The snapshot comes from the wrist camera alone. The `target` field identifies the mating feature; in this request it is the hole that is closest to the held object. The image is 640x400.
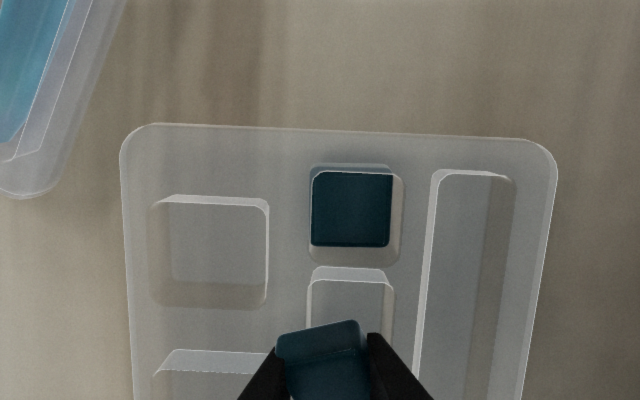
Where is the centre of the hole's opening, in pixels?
(349, 324)

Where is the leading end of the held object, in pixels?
(329, 350)

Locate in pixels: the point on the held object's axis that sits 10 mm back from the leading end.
(328, 386)

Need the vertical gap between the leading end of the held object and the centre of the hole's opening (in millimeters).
6.3 mm

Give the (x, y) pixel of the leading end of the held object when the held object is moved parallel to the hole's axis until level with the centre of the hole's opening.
(329, 337)

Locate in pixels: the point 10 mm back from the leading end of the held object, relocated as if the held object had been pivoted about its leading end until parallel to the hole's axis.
(329, 375)

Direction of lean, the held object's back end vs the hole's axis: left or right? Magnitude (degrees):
left, 2°

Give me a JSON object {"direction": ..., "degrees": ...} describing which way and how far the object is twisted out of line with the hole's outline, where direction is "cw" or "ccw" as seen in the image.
{"direction": "ccw", "degrees": 21}

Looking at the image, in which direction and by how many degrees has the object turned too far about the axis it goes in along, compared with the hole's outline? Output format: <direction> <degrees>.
counterclockwise 21

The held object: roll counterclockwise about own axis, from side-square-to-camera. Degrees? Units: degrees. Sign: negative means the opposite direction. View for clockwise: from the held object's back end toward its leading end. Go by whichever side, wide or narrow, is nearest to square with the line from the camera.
19

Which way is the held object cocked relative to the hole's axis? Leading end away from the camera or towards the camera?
towards

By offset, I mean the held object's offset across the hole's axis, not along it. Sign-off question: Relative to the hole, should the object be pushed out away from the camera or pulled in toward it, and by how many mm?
In toward the camera, 3.5 mm

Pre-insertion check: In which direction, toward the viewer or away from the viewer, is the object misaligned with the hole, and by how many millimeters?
Away from the viewer, 3.5 mm

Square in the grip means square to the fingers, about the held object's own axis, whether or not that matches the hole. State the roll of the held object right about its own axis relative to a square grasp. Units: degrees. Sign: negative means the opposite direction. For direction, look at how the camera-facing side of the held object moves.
-18
